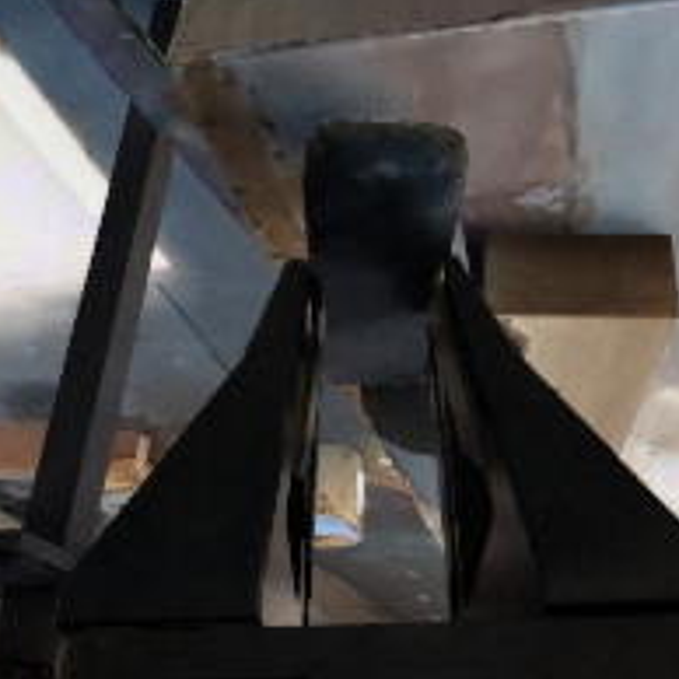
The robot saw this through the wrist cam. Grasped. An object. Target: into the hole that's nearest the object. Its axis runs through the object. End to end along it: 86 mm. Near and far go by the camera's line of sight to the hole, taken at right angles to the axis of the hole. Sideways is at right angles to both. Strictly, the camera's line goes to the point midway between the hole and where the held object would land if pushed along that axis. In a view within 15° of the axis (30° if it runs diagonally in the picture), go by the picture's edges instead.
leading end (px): [371, 383]
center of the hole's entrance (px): [440, 376]
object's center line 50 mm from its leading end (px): [378, 262]
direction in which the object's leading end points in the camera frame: [-0.07, 0.46, 0.89]
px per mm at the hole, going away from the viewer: 3.9
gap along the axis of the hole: 4 mm
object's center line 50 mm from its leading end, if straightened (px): [296, 261]
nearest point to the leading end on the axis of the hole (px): [437, 368]
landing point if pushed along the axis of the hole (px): [375, 390]

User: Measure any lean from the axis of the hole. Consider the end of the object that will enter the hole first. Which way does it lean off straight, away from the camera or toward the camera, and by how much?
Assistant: Away from the camera, 8°
